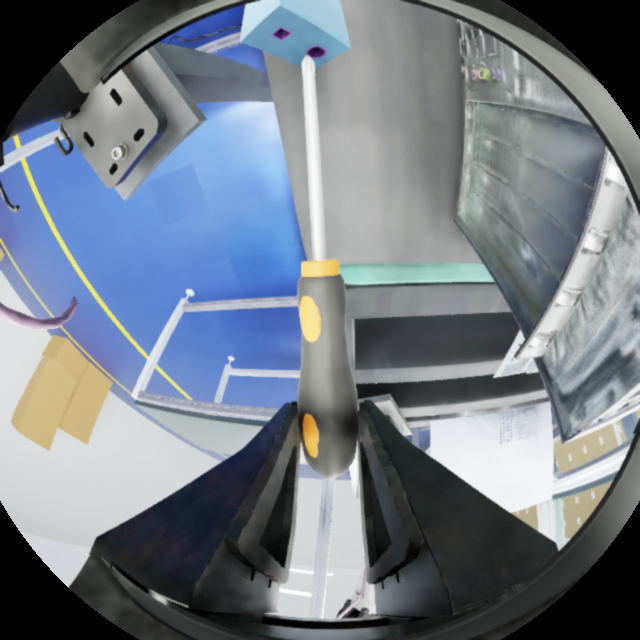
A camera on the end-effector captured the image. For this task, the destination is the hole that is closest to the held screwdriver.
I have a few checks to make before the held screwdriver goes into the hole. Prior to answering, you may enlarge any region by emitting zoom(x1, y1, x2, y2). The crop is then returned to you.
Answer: zoom(240, 10, 340, 110)
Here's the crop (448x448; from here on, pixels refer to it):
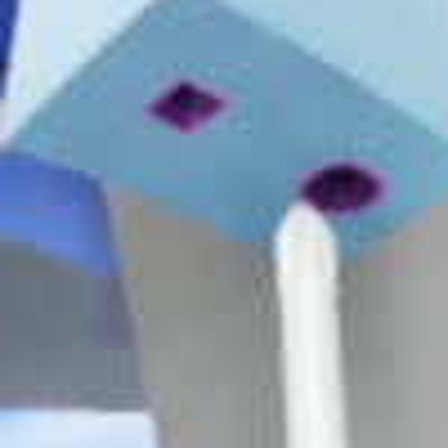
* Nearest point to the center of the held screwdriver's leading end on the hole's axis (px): [343, 204]
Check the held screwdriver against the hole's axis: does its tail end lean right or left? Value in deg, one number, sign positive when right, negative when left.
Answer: 0
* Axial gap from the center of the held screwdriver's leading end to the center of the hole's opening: 2.1 mm
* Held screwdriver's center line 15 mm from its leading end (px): [310, 328]
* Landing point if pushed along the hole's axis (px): [301, 194]
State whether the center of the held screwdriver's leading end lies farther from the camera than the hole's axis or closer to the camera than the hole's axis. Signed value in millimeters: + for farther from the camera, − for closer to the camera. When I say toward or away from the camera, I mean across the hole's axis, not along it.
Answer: 0.3
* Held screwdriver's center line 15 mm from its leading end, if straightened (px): [311, 326]
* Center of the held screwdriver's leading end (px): [302, 209]
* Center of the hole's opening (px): [341, 189]
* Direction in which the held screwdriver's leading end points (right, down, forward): [-0.06, -0.97, -0.25]
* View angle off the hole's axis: 43°
